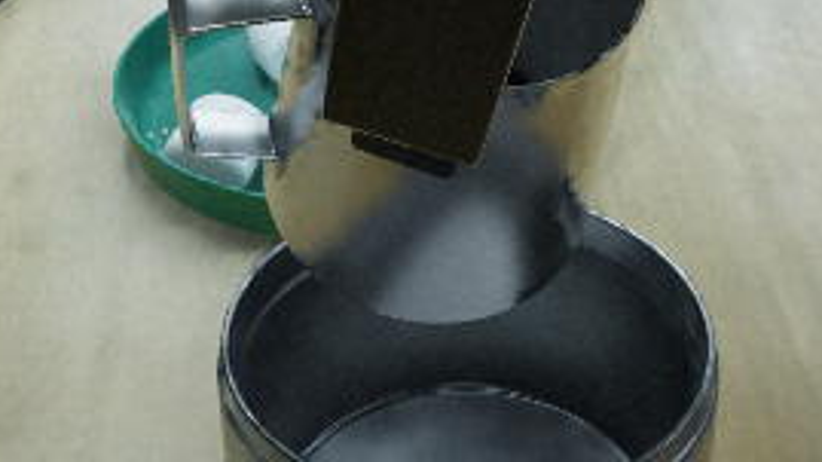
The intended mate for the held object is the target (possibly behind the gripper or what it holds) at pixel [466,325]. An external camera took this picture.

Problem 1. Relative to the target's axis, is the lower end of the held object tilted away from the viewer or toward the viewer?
away

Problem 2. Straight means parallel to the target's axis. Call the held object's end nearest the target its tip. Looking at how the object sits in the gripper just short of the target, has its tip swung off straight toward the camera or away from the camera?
Its tip has swung 25.0° away from the camera.

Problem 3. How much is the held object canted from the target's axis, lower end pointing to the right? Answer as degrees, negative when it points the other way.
-8.0

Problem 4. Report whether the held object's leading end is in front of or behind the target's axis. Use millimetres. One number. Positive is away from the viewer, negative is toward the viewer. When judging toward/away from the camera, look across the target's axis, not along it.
29.9

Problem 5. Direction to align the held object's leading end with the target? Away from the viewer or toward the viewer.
toward

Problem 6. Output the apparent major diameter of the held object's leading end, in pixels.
329 px

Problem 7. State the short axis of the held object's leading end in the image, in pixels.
281 px

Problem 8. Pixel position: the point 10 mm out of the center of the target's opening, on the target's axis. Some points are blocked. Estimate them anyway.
(466,290)

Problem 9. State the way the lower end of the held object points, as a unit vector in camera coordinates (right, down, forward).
[-0.12, 0.65, 0.75]

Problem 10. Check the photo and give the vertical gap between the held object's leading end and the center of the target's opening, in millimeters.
22.1 mm

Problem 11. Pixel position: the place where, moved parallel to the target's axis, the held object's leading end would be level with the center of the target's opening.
(428,248)

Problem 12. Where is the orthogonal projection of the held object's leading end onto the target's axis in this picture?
(466,246)
